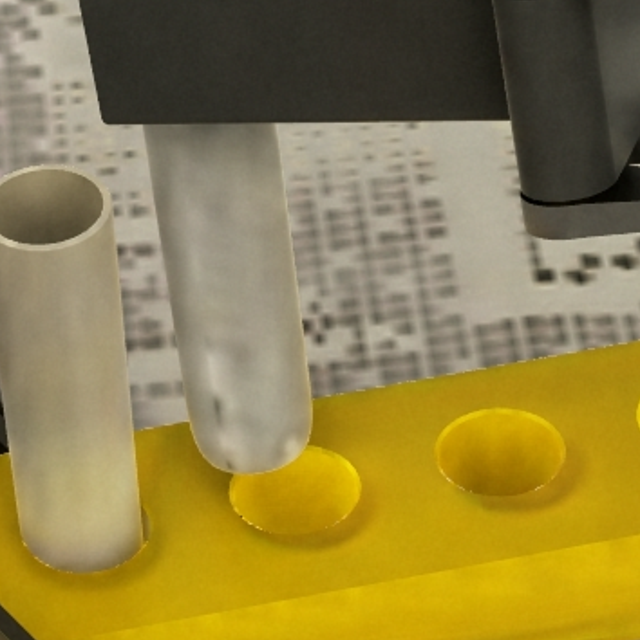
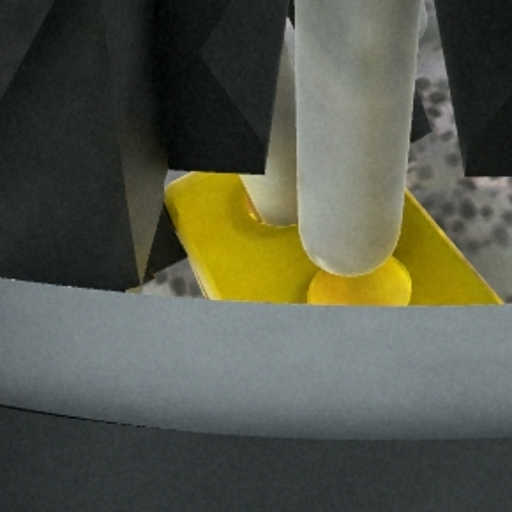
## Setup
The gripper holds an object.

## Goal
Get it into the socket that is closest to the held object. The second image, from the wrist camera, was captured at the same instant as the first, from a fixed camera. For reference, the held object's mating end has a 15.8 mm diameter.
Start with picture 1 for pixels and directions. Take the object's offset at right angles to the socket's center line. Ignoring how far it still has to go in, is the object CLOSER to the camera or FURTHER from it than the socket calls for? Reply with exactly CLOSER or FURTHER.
FURTHER

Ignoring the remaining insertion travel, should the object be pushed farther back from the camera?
No.

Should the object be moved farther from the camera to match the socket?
No

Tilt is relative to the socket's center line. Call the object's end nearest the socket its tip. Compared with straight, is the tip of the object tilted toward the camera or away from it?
The tip is tilted 16° toward the camera.

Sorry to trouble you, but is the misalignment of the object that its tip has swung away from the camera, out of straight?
No

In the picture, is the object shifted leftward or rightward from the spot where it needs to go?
It's shifted leftward.

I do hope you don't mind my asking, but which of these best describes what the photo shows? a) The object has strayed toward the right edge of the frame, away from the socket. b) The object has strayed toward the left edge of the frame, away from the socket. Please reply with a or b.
b

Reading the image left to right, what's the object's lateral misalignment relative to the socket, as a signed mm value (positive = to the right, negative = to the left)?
-5 mm

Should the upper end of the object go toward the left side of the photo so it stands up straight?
No

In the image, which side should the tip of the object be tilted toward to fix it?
Left
